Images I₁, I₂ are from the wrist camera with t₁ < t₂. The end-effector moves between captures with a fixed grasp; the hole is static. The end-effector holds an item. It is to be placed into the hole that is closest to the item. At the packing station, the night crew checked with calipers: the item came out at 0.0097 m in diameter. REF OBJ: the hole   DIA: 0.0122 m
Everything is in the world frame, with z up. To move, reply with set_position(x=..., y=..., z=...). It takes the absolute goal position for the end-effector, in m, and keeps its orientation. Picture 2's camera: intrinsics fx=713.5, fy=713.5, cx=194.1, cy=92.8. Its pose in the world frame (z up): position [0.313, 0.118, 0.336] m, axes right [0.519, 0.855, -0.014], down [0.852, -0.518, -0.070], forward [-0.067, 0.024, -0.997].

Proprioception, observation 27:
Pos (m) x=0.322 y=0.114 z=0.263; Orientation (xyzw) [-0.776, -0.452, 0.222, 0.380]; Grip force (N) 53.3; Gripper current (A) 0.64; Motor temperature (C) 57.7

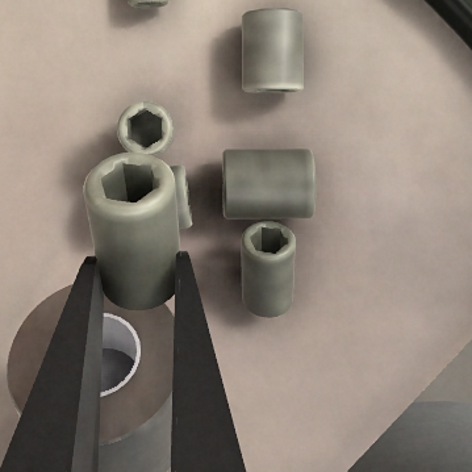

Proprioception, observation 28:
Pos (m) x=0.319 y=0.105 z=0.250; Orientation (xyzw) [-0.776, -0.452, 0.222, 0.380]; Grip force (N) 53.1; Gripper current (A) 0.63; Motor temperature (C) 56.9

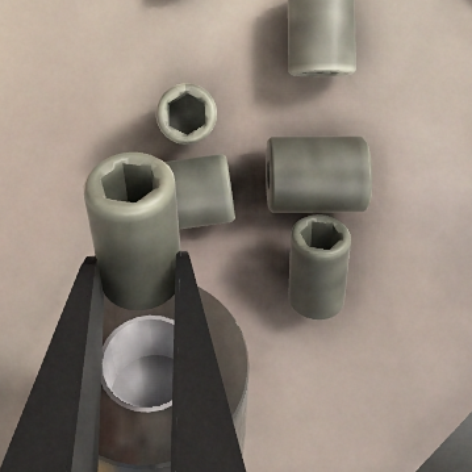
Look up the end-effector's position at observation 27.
x=0.322 y=0.114 z=0.263

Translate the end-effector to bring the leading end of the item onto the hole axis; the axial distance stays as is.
set_position(x=0.320, y=0.104, z=0.252)

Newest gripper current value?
0.63 A
